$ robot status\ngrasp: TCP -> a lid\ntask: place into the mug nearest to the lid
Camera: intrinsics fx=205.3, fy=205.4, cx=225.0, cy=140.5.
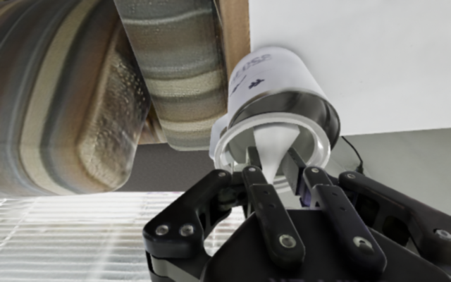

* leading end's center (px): (268, 152)
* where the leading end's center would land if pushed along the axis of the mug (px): (268, 151)
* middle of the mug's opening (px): (281, 141)

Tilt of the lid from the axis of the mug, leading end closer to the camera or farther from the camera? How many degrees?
closer, 1 degree

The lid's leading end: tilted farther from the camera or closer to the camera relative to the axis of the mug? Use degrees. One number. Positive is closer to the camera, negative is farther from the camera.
1
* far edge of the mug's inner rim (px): (287, 174)

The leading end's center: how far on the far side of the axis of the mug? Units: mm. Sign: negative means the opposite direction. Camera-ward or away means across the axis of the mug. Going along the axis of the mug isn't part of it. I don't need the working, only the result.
8

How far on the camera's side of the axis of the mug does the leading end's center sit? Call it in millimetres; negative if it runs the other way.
-8
